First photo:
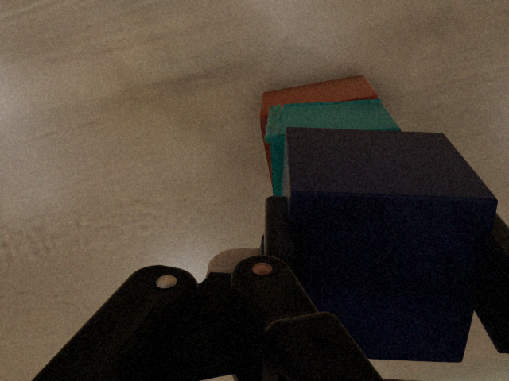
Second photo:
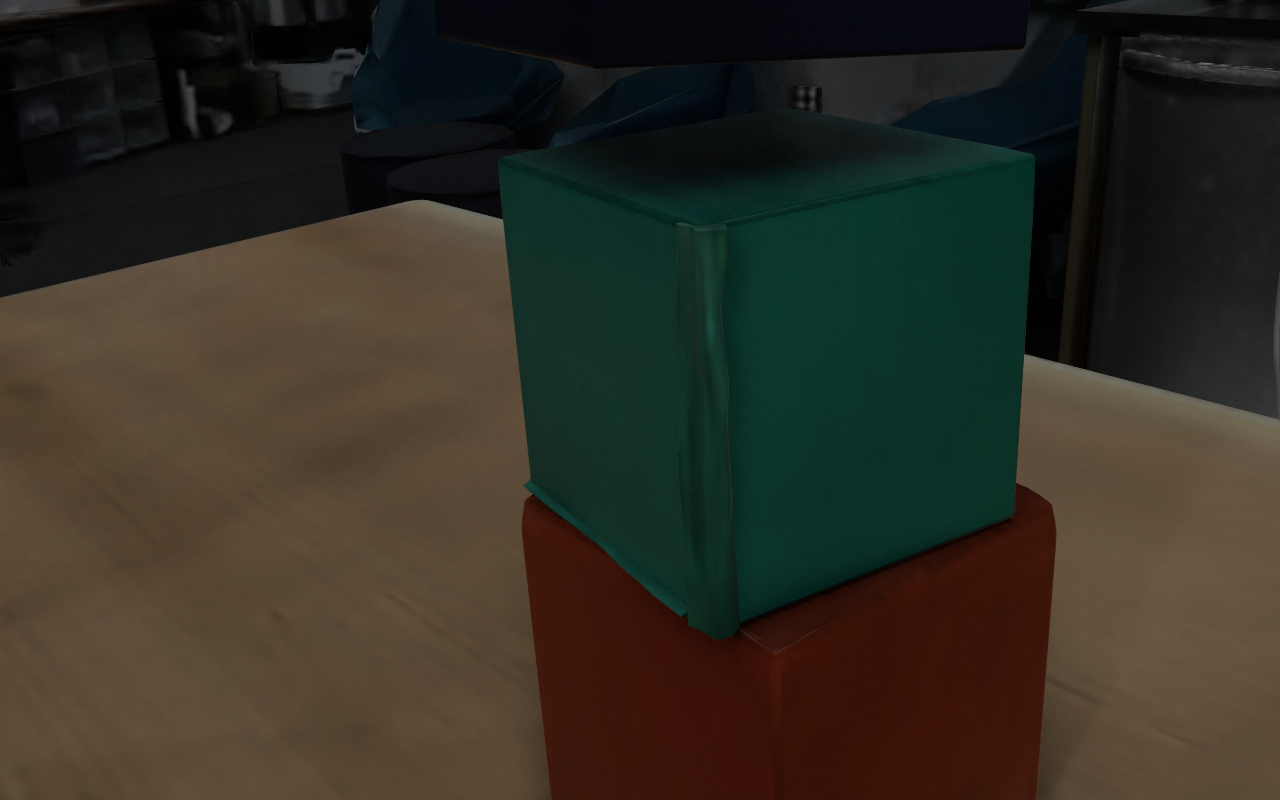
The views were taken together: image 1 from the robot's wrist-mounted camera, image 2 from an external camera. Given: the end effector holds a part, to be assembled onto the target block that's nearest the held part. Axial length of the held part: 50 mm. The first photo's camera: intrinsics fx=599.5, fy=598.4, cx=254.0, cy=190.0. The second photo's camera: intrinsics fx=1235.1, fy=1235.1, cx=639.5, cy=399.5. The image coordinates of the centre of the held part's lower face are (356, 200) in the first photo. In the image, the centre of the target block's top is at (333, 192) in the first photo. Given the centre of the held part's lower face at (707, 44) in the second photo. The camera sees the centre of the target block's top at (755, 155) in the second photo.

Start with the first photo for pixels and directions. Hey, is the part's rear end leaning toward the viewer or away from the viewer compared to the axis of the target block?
away

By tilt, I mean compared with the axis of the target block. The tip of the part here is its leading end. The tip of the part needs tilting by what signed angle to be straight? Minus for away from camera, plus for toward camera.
-4°

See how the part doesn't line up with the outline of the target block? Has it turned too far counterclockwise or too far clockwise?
clockwise

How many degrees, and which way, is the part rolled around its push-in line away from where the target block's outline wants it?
6° clockwise.
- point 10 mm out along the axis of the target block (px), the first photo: (336, 203)
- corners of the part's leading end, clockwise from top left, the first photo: (285, 125), (443, 132), (420, 267), (277, 261)
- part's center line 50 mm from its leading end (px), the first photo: (381, 284)
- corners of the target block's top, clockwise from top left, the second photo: (491, 156), (788, 105), (1052, 154), (704, 231)
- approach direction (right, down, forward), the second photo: [0.06, 0.92, 0.39]
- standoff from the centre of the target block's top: 12.0 mm
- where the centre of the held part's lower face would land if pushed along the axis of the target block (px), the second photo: (711, 149)
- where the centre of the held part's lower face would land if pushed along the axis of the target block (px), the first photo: (352, 187)
